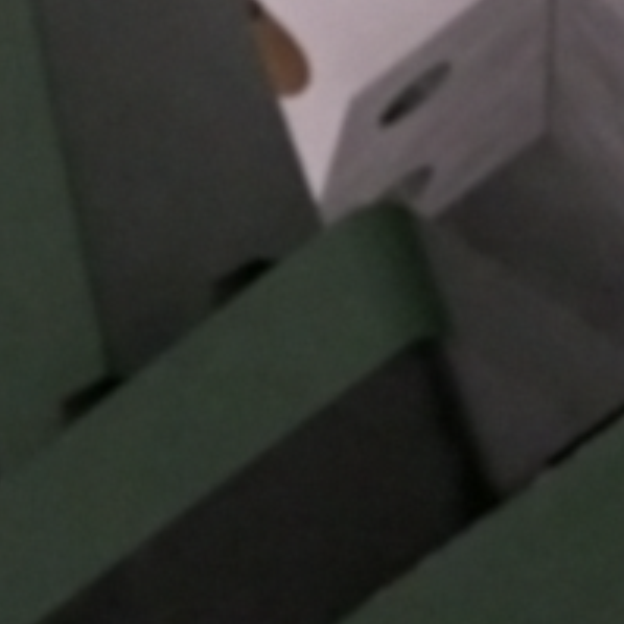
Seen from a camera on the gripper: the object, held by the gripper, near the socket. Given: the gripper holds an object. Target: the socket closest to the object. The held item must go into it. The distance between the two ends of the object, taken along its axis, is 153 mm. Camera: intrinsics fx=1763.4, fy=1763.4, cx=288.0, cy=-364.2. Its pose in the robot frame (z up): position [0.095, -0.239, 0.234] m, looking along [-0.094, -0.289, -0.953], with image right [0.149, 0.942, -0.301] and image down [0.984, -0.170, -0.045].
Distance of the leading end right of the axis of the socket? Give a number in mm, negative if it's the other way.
+0.5
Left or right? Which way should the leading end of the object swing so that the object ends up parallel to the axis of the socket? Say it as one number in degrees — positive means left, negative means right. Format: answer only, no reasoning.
+5
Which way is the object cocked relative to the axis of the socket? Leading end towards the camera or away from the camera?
Away
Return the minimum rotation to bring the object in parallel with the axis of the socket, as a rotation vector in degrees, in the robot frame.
[8, -13, 0]
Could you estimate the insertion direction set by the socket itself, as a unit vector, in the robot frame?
[0.84, 0.49, -0.24]
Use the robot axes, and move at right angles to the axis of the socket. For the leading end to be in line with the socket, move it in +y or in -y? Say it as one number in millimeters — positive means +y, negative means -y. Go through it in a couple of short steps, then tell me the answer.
Move right ≈ -0.5 mm, along [-0.54, 0.76, -0.35]
Move away from the camera ≈ -0.2 mm, along [-0.01, -0.42, -0.91]
y: -0.5 × 0.76 + -0.2 × -0.42 = -0.3 mm
Answer: -0.3
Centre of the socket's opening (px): (391, 204)
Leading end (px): (303, 92)
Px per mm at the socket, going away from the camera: 3.3
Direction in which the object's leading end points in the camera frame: [0.67, 0.69, 0.26]
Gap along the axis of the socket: 12.2 mm
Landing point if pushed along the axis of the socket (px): (395, 199)
